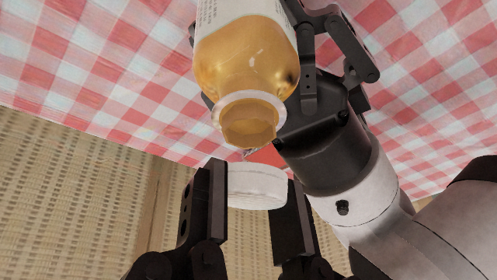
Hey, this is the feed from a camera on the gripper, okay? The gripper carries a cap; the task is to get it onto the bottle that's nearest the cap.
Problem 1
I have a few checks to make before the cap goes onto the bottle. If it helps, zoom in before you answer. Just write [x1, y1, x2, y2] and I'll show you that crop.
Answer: [180, 90, 340, 250]
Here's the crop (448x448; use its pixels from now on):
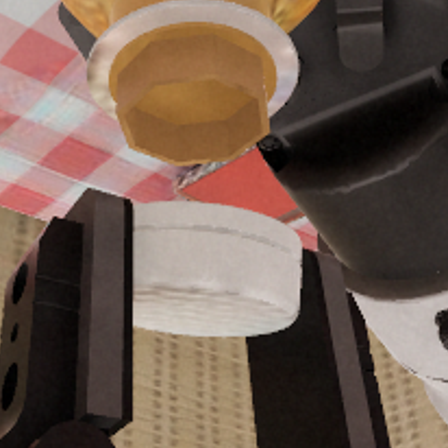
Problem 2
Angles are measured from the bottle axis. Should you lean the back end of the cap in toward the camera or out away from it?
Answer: toward
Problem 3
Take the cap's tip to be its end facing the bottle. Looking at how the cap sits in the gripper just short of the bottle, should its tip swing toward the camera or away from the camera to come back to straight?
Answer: Its tip should swing 10° away from the camera.
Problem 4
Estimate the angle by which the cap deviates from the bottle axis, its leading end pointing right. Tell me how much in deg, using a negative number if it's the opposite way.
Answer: +6
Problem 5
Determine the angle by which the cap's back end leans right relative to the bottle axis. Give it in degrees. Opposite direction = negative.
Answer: -6
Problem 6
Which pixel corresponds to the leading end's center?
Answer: [198, 238]
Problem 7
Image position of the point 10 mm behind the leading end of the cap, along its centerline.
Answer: [194, 294]
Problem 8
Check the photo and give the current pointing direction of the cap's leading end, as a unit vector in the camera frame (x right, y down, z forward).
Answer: [0.08, -0.90, 0.43]
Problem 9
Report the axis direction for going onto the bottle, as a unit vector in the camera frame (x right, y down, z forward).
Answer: [-0.03, -0.82, 0.58]
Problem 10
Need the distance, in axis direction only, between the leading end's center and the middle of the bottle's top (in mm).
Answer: 25
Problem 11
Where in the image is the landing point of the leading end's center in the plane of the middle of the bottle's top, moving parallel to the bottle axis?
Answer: [194, 124]
